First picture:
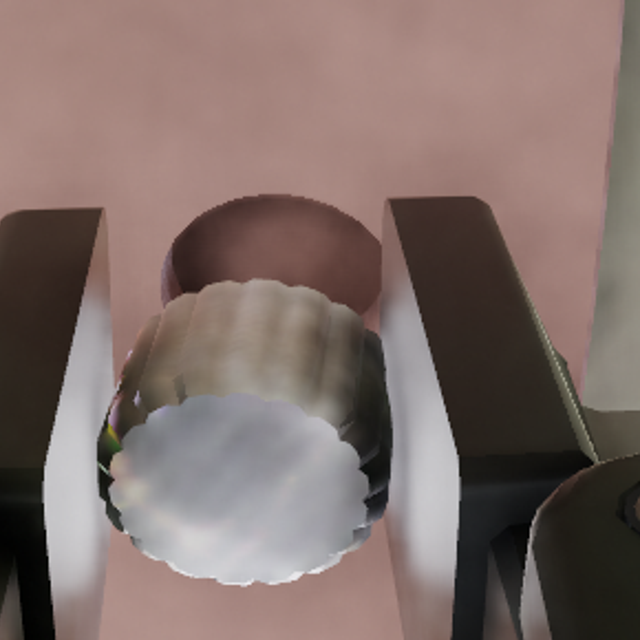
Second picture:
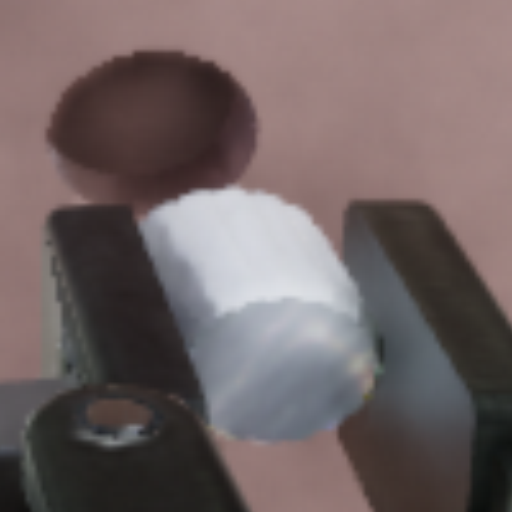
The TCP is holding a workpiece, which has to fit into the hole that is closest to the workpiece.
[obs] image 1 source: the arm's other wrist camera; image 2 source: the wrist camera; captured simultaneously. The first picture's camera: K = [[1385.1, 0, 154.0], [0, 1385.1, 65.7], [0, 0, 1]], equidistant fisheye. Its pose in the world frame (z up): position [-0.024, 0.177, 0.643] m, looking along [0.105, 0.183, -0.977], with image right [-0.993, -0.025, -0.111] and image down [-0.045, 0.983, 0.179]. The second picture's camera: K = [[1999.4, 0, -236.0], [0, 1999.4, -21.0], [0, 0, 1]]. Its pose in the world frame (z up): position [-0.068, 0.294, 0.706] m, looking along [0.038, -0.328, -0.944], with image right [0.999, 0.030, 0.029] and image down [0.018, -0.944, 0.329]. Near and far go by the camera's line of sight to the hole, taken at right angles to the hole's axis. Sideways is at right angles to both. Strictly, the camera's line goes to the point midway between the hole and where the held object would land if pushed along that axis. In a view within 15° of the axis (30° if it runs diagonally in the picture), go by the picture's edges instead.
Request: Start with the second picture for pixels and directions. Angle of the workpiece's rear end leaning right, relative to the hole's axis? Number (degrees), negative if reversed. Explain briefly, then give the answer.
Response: Leading end at [221, 273]
10 mm back along its center line: [254, 331]
If it were straight, that would be at [251, 331]
The difference has a component of 2.6 px right
At about 12.56 px/mm, that's 2.6 / 12.56 = 0.2 mm
Its rear end leans asin(0.2 / 10) = 1° that way, so its leading end points left
Final answer: 1
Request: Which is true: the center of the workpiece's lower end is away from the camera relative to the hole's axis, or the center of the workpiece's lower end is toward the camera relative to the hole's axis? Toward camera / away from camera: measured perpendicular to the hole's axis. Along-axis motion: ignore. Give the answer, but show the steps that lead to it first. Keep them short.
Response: The second picture: leading end at [221, 273], hole at [153, 135]
The first picture: leading end at [260, 385], hole at [277, 290]
Let g be the gap along the axis, d the offset away from the second picture's camera, and s the offset to the right in the second picture
s ≈ -0.3 mm
In the second picture it looks 12.9 mm out along the axis: 0.45 g + 0.89 d = 12.9
In the first picture it looks 6.7 mm out along the axis: 0.34 g - 0.8 d + 0.49 s = 6.7
Solving: g = 24.8 mm, d = 2.0 mm
Final answer: Away
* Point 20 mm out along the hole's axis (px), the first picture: [270, 381]
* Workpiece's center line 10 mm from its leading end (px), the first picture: [250, 449]
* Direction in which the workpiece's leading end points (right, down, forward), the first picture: [0.13, -0.18, 0.97]
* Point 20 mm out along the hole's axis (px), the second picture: [201, 228]
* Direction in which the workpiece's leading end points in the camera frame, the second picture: [-0.05, -0.33, 0.94]
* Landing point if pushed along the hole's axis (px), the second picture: [158, 152]
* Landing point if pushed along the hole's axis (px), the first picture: [271, 270]
